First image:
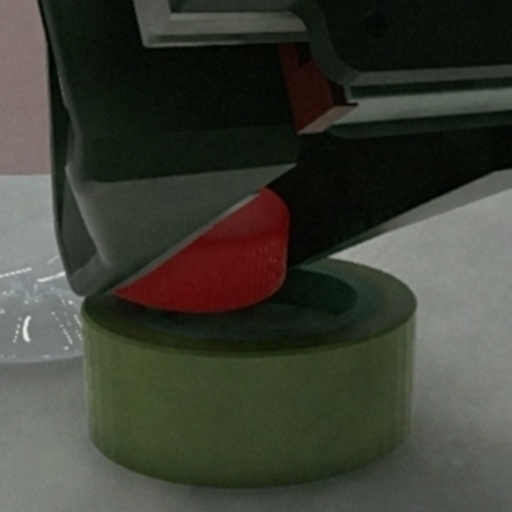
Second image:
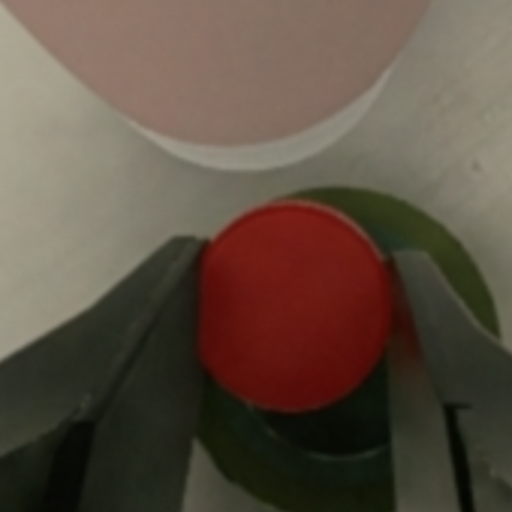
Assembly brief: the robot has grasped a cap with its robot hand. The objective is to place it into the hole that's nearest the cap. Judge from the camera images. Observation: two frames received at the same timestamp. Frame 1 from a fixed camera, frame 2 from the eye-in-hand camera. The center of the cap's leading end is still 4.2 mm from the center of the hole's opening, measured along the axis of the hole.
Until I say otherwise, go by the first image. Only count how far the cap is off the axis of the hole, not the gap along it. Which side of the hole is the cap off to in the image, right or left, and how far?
Left, 10.0 mm
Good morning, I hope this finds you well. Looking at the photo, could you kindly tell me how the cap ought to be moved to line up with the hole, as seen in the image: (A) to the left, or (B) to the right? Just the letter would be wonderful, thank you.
B
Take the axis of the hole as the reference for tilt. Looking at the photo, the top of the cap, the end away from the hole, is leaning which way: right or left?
right
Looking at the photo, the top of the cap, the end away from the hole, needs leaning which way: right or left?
left
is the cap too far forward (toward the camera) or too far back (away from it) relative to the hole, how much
too far back, 3.7 mm
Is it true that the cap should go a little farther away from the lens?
No
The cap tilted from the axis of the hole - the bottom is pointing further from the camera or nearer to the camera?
Further
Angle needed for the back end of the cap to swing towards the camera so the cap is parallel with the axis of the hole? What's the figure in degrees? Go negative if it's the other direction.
-10
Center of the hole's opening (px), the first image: (251, 295)
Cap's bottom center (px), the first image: (188, 265)
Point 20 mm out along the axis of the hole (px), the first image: (249, 174)
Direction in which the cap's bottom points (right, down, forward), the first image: [-0.13, 0.89, 0.43]
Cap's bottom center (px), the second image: (292, 297)
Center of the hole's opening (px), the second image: (338, 348)
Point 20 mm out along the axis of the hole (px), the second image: (337, 345)
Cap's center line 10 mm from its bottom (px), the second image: (289, 306)
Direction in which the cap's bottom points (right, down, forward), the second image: [0.03, 0.05, 1.00]
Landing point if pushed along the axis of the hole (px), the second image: (294, 299)
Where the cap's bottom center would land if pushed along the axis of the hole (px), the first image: (189, 290)
